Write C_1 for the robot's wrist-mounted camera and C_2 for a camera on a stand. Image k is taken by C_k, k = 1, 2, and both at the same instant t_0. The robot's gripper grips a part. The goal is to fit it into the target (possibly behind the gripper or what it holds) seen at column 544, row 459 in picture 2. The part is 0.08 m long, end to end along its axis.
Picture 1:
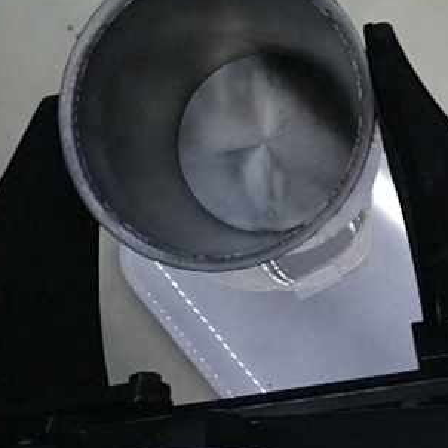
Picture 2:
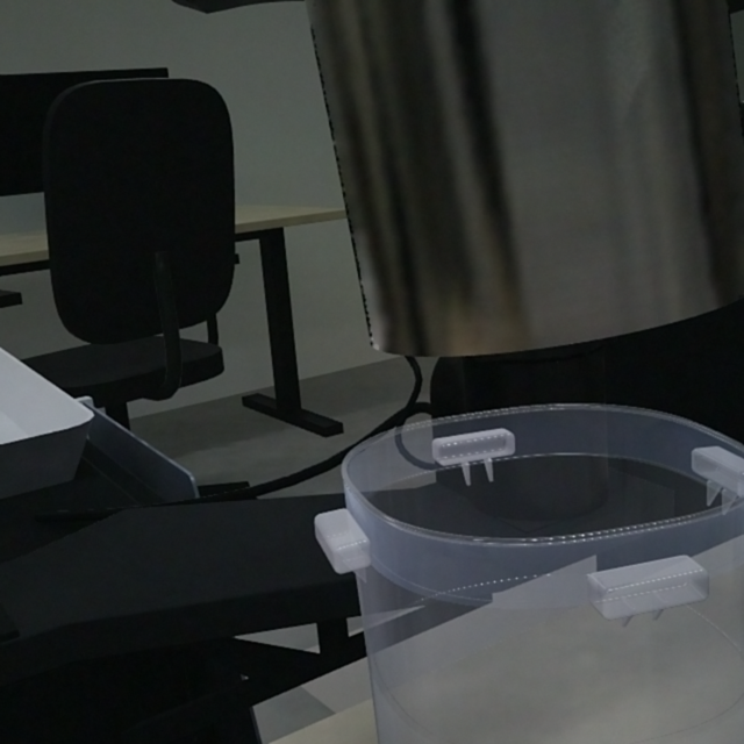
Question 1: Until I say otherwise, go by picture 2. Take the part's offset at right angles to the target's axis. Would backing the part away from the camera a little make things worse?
No
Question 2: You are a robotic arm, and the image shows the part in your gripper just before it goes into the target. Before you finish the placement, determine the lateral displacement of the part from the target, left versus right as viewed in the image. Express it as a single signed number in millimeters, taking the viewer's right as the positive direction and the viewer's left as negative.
+3.9 mm
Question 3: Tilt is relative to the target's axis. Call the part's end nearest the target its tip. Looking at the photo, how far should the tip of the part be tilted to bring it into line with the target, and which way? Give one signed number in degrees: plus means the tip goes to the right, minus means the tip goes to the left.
-6°
